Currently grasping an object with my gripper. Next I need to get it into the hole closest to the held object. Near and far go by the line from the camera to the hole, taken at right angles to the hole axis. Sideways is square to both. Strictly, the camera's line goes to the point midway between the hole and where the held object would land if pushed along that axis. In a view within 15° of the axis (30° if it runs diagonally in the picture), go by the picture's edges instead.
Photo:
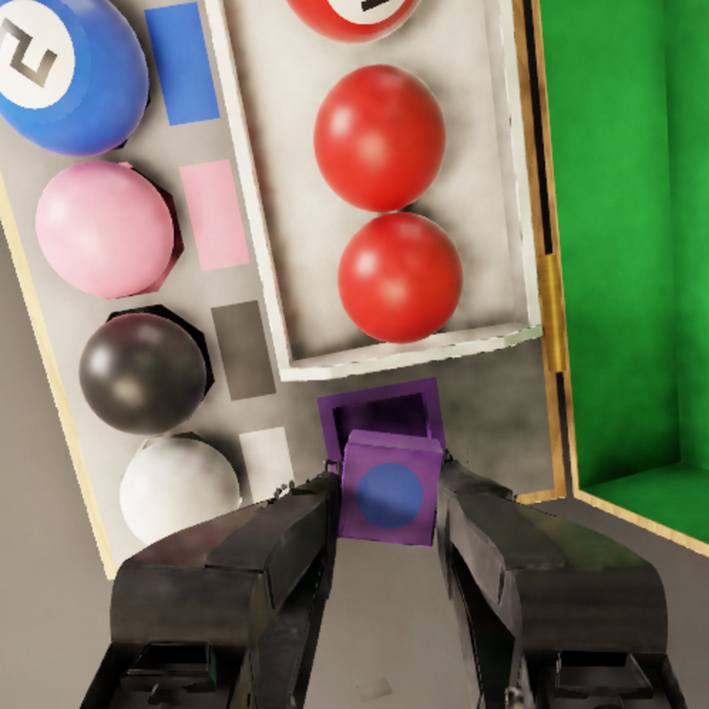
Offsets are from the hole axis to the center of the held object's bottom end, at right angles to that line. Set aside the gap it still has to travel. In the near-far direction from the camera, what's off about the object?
It's too far from the camera.

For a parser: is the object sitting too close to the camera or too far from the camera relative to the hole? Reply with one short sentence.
It is too far from the camera.

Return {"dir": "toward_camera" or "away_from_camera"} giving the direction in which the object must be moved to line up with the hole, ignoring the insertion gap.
{"dir": "toward_camera"}

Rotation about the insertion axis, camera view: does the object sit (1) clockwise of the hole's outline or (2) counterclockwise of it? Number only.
1

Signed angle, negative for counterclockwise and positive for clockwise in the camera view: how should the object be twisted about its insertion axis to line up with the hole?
-15°

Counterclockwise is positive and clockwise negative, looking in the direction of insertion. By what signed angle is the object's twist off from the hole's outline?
-15°

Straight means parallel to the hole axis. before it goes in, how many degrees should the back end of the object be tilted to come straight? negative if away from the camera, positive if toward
-6°

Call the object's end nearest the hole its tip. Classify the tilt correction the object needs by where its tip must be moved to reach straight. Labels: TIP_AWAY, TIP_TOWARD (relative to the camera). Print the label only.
TIP_TOWARD

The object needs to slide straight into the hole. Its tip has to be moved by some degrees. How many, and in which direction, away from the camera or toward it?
6 degrees, toward the camera.

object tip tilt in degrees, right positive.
4

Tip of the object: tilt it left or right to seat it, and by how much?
Left by 4°

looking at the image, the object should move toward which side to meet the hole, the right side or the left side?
the right side

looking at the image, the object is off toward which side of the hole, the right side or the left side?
the left side

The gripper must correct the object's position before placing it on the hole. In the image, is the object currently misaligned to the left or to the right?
To the left

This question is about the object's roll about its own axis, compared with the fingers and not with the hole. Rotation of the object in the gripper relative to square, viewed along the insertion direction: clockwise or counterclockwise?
Clockwise
